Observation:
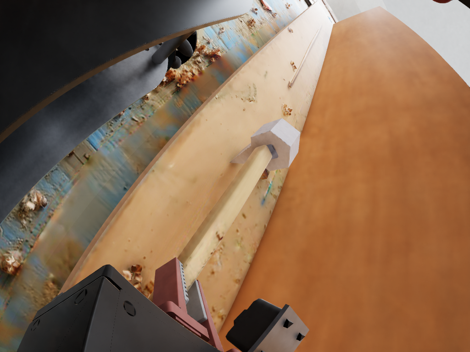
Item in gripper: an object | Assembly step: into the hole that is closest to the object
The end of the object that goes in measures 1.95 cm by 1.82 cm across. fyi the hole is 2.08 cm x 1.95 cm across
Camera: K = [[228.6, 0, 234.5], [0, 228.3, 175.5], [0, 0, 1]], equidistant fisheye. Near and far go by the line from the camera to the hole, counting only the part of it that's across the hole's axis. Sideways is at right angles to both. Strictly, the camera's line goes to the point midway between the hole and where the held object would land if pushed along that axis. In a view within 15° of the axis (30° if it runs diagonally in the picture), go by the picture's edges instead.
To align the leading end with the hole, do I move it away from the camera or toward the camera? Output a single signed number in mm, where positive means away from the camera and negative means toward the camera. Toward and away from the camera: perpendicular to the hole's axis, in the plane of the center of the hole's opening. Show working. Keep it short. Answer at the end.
Leading end at [264, 151], hole at [269, 152]
Gap along the axis ≈ 8.9 mm
Pushed straight in, it lands at [267, 148]
Its miss has a component of 1.5 px toward the camera
Scale that way ≈ 0.6 px/mm
Offset = 1.5 / 0.6 = 2.5 mm
So: +2.5
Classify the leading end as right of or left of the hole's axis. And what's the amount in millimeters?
Left, 5.8 mm
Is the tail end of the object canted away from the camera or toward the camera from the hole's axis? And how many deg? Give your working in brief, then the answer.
If it were straight, the object would be seen about 40° from end-on
It's seen about 35° from end-on
Its tail end leans 40 - 35 = 5° toward the camera, so its leading end points away from the camera
So: Toward, 5°
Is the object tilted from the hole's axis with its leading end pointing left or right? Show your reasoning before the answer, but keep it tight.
Leading end at [264, 151]
50 mm back along its center line: [249, 174]
If it were straight, that would be at [245, 174]
The difference has a component of 3.5 px right
At about 0.92 px/mm, that's 3.5 / 0.92 = 3.8 mm
Its tail end leans asin(3.8 / 50) = 4° that way, so its leading end points left
So: Left
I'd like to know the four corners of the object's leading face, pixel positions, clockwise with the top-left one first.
[255, 147], [266, 143], [273, 155], [262, 159]
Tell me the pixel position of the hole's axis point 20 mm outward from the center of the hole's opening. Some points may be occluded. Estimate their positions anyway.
[263, 160]
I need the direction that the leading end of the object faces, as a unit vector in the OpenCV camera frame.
[0.41, -0.57, 0.71]
